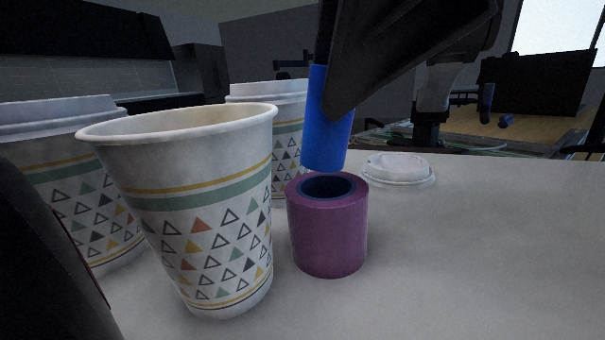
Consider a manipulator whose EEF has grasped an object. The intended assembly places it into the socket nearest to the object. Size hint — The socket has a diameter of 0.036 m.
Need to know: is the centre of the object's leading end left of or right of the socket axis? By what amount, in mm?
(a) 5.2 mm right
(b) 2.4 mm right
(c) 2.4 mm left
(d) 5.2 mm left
c
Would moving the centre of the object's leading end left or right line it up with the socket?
Right
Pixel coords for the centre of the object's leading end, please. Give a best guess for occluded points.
(321, 163)
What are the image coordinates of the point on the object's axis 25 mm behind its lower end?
(327, 126)
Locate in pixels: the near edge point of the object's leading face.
(321, 172)
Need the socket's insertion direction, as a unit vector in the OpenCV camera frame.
[0.07, 0.92, 0.38]
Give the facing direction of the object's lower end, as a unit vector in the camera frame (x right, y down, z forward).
[-0.11, 0.90, 0.41]
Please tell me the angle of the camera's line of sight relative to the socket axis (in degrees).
64 deg
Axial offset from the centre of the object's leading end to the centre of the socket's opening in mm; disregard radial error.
17.2 mm
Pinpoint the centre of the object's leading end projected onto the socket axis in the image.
(325, 162)
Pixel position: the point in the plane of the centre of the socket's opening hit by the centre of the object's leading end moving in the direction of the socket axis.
(322, 186)
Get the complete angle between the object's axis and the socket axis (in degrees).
11 deg
